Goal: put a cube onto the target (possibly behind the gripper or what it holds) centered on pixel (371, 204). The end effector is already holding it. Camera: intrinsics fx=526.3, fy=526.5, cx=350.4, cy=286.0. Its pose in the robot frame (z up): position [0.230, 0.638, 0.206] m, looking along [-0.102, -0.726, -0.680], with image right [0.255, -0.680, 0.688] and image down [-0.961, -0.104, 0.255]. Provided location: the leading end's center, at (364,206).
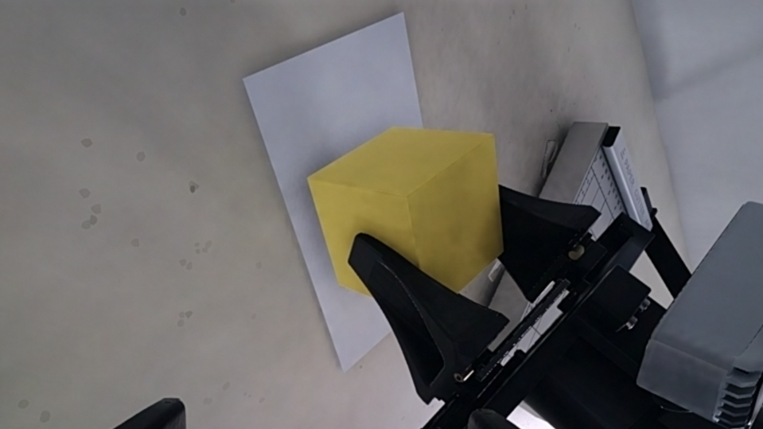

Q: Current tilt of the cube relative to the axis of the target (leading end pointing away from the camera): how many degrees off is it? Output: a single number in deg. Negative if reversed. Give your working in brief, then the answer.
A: If it were straight, the cube would be seen about 46° from end-on
It's seen about 47° from end-on
Its back end leans 47 - 46 = 1° away from the camera, so its leading end points toward the camera
Answer: -1
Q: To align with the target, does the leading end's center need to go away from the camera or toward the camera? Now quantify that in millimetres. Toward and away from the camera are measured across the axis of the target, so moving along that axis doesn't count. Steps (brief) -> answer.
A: Leading end at (364,206), target at (371,204)
Gap along the axis ≈ 19.0 mm
Pushed straight on, it lands at (339,200)
Its miss has a component of 31.8 px toward the camera
Scale that way ≈ 1.29 px/mm
Offset = 31.8 / 1.29 = 24.7 mm
Answer: Away, 24.7 mm
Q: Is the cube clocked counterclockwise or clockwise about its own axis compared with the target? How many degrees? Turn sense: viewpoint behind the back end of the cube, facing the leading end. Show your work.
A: Across its leading end, its midline runs from (351,150) to (376,255)
Matched to the target, that would run from (351,150) to (377,255)
So it's rolled about 0°
Answer: 0 degrees
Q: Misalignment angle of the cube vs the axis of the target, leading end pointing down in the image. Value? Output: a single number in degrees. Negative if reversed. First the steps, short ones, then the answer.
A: Leading end at (364,206)
50 mm back along its center line: (445,224)
If it were straight, that would be at (445,223)
The difference has a component of 0.8 px down in the image
At about 2.3 px/mm, that's 0.8 / 2.3 = 0.3 mm
Its back end leans asin(0.3 / 50) = 0° that way
Answer: 0
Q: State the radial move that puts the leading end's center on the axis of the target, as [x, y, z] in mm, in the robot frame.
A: [3.4, -24.4, 0.0]
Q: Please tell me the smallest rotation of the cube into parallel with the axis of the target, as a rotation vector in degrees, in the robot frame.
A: [-1, 0, 0]
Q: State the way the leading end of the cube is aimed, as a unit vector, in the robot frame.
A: [0.01, 0.01, -1.00]
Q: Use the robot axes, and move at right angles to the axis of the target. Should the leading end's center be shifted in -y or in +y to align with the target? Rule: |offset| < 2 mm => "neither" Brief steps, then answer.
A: Move down in the image ≈ -1.6 mm, along [-1.00, -0.08, 0.00]
Move away from the camera ≈ 24.6 mm, along [0.08, -1.00, 0.00]
y: -1.6 × -0.08 + 24.6 × -1.0 = -24.5 mm
Answer: -y
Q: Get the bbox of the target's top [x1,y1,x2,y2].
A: [242, 9, 449, 373]
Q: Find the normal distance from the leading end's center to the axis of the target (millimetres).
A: 24.6 mm
